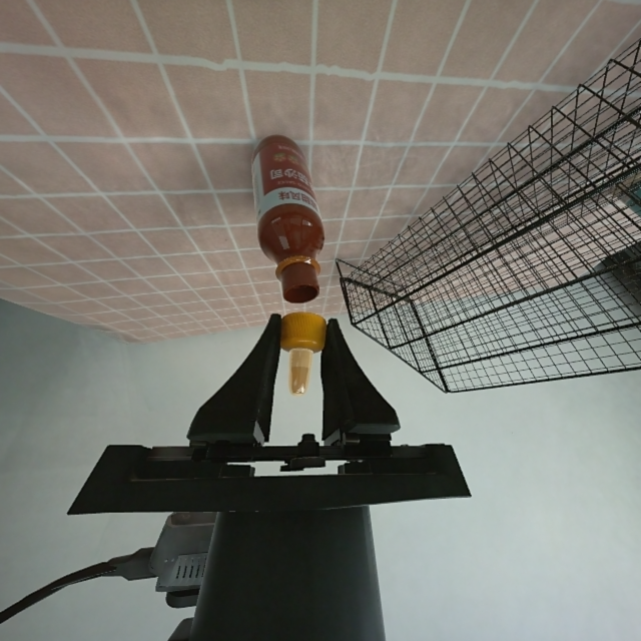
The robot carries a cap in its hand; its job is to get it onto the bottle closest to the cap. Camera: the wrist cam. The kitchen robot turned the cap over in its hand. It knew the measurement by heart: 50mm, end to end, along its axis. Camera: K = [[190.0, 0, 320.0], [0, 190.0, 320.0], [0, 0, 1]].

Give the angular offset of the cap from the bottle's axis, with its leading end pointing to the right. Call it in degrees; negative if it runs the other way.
+11.8
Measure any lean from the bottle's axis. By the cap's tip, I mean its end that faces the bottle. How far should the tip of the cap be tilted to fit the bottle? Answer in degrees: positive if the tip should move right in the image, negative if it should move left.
-11.8°
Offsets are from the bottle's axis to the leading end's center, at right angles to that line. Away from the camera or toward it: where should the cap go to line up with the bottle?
Toward it
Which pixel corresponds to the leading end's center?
[304, 321]
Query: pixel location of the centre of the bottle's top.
[301, 294]
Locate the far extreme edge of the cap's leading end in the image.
[305, 330]
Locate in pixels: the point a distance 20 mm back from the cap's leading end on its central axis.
[302, 348]
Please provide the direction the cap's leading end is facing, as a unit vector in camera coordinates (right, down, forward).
[0.02, -0.91, 0.41]
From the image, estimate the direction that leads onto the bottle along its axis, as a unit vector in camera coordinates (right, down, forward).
[-0.18, -0.91, 0.38]
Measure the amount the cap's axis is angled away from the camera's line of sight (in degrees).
66.1 deg
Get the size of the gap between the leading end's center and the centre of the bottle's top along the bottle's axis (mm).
12.7 mm
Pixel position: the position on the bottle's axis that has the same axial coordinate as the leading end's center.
[304, 311]
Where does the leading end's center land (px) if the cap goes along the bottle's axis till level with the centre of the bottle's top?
[301, 306]
